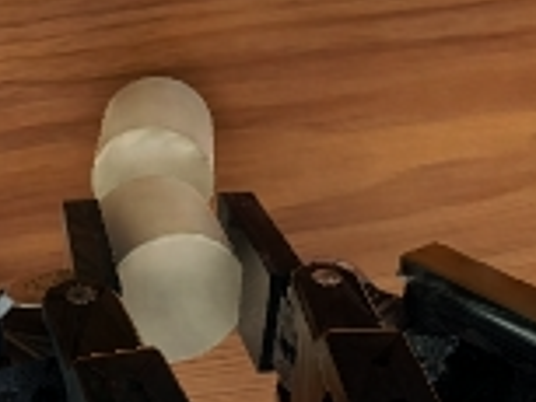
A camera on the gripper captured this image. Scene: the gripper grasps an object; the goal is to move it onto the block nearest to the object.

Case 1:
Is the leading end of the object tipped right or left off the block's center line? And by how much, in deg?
left, 11°
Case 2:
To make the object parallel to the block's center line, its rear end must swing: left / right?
left
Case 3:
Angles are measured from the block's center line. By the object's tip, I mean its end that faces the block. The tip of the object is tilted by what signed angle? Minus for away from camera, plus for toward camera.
-9°
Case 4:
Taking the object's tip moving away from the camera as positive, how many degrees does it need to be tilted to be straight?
-9°
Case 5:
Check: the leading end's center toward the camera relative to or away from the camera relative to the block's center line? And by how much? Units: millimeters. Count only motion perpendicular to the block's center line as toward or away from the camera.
away, 5.3 mm
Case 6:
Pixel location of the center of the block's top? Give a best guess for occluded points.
(152, 183)
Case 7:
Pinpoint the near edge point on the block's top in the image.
(155, 127)
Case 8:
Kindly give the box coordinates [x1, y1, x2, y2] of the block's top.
[91, 127, 214, 233]
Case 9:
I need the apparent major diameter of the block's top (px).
123 px
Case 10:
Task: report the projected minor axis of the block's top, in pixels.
106 px
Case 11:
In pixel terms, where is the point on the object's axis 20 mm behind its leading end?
(166, 276)
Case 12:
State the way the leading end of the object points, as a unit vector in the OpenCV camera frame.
[-0.09, -0.34, 0.93]
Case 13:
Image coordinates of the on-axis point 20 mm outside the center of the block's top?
(149, 230)
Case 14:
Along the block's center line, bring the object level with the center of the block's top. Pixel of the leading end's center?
(151, 202)
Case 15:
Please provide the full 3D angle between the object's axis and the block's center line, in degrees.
14°
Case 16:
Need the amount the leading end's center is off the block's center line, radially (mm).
5.3 mm
